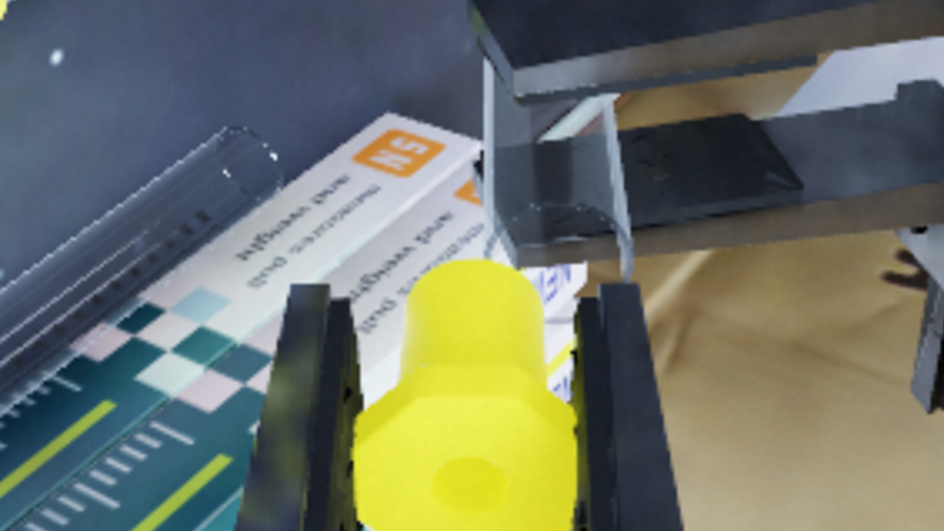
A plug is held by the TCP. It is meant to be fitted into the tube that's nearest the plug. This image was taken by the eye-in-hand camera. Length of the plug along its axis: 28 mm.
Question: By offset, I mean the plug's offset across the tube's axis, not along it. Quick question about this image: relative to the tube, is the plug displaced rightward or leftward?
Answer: It's displaced leftward.
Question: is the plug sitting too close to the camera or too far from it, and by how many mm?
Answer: too close to the camera, 5.2 mm
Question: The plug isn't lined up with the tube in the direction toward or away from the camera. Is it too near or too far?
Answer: Too near
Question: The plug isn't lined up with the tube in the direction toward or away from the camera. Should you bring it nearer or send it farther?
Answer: Farther
